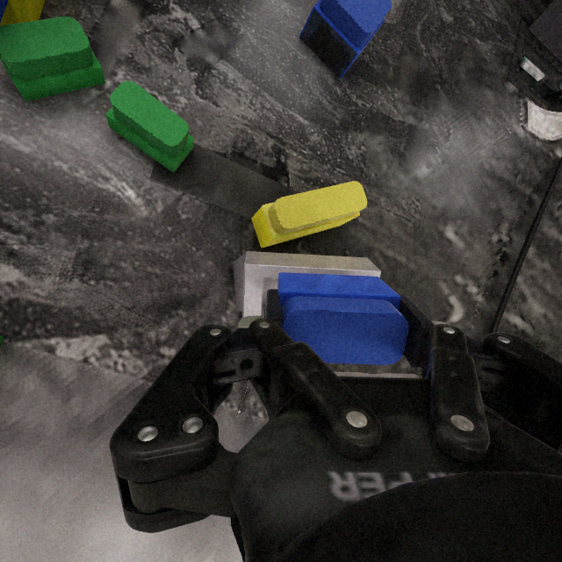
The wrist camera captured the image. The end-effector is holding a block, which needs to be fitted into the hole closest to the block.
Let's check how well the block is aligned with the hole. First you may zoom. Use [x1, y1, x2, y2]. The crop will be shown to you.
[190, 190, 400, 400]
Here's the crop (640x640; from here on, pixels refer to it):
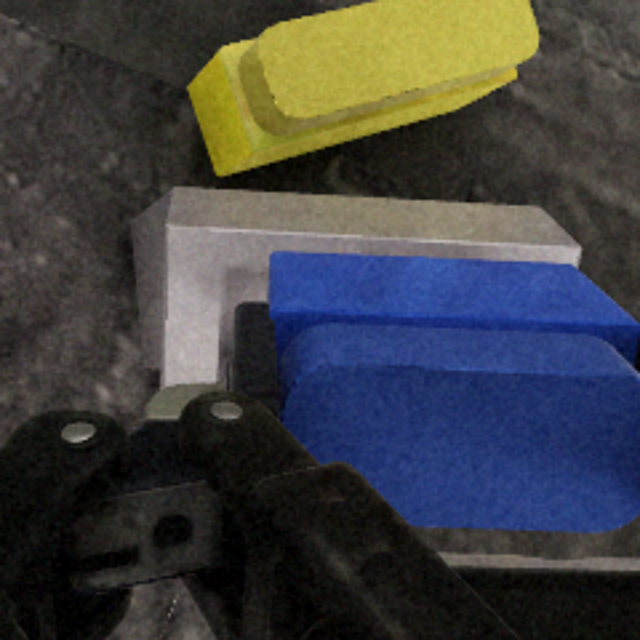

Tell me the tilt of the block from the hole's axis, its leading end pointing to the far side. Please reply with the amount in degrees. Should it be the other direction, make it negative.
5

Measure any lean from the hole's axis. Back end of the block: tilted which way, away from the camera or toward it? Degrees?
Toward the camera, 5°

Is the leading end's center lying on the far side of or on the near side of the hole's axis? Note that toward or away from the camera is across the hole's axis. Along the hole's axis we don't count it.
Near side

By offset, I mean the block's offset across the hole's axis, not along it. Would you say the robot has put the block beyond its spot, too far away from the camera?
No

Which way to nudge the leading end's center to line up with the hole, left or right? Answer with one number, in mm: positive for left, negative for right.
12.6

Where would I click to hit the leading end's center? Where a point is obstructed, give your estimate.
[416, 328]

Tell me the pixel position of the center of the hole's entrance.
[358, 338]

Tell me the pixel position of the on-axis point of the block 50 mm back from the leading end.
[463, 434]

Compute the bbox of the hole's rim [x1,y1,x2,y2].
[215, 263, 507, 407]

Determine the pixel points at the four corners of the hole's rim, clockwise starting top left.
[222, 263], [507, 278], [485, 407], [215, 396]

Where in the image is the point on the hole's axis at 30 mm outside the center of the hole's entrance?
[376, 399]

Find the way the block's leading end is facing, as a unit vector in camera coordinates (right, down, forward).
[-0.01, -0.28, 0.96]

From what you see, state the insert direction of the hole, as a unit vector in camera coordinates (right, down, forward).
[-0.04, -0.35, 0.93]

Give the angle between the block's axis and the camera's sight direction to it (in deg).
21 degrees

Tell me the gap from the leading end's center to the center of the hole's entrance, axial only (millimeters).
20.1 mm

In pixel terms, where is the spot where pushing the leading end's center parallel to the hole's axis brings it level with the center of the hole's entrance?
[401, 293]
